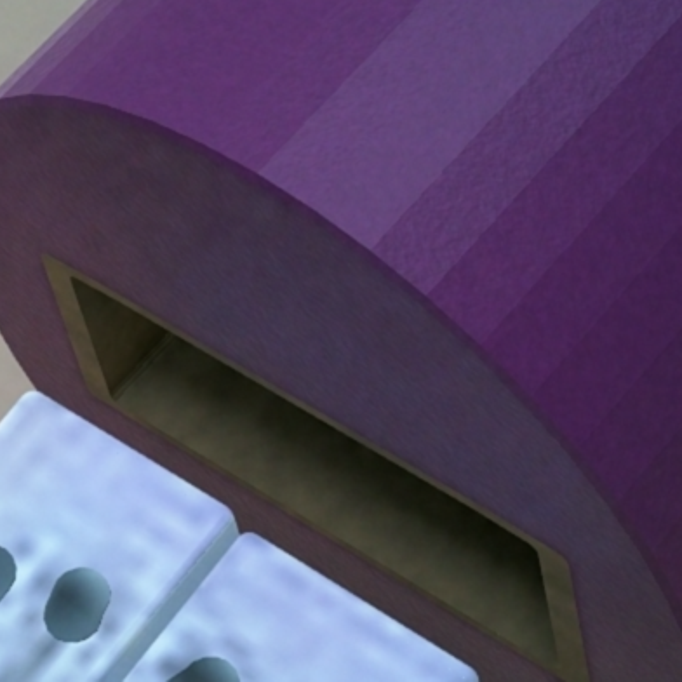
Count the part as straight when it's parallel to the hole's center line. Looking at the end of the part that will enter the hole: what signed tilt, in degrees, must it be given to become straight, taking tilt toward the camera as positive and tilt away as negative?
-4.7°

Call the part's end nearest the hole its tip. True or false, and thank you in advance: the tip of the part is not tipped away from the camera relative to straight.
True

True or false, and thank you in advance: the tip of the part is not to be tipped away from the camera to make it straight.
False

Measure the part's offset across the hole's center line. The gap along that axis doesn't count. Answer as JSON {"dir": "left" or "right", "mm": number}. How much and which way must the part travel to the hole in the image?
{"dir": "left", "mm": 2.9}

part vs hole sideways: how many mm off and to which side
2.9 mm, right

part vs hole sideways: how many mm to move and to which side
2.9 mm, left

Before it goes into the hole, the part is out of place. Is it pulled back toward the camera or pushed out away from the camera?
Pulled back

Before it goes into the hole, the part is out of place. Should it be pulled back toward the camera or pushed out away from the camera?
Pushed out

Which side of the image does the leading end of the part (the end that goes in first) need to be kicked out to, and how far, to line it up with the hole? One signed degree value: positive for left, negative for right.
-3.1°
